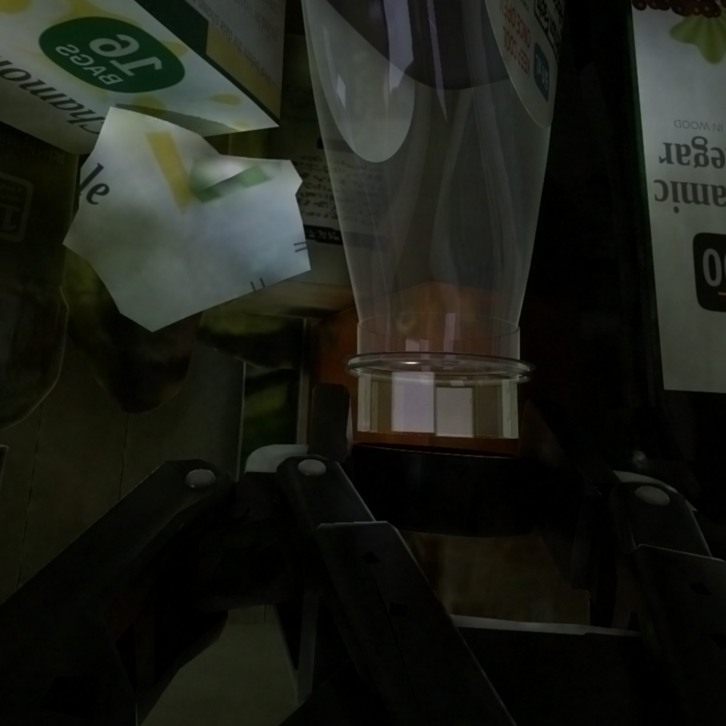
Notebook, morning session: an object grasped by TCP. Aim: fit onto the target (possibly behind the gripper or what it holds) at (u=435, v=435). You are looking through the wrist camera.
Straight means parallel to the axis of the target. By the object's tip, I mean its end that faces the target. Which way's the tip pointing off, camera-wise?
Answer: Toward the camera.
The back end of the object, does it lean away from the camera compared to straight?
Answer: Yes
